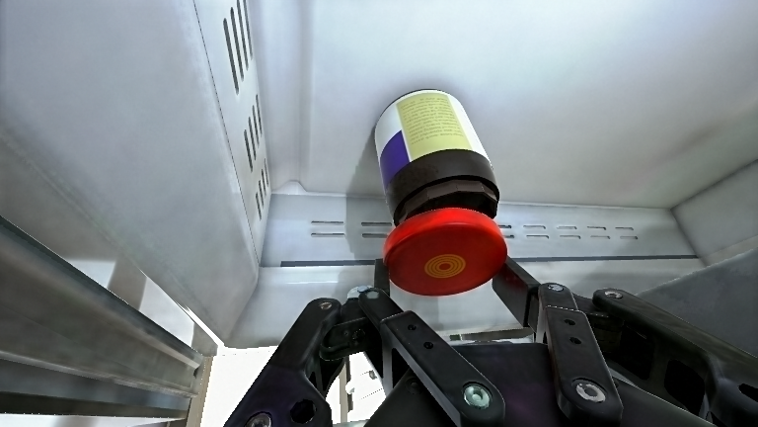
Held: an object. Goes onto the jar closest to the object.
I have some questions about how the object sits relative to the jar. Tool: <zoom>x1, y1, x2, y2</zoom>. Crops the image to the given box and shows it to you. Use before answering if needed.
<zoom>350, 160, 570, 380</zoom>
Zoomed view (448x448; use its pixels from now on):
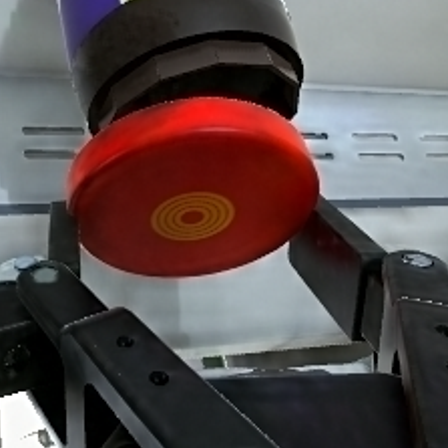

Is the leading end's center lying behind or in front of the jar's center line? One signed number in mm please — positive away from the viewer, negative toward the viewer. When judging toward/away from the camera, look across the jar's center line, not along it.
-3.3

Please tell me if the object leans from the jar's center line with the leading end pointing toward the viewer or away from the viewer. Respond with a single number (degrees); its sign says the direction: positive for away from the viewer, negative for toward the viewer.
12

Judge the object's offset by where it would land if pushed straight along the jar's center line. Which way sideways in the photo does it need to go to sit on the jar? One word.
right

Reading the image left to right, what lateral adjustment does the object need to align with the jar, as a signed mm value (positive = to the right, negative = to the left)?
+8.5 mm

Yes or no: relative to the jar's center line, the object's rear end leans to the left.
Yes
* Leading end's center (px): [184, 183]
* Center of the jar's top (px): [200, 126]
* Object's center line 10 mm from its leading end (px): [191, 214]
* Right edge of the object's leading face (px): [308, 155]
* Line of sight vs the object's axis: 53 degrees
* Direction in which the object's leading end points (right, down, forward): [-0.02, -0.70, 0.72]
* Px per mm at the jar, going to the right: 3.6
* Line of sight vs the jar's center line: 60 degrees

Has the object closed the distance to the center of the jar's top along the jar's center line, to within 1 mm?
No
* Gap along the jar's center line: 17.4 mm
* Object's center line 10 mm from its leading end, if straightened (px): [194, 217]
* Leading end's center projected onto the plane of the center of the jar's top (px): [169, 129]
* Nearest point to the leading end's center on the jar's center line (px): [217, 180]
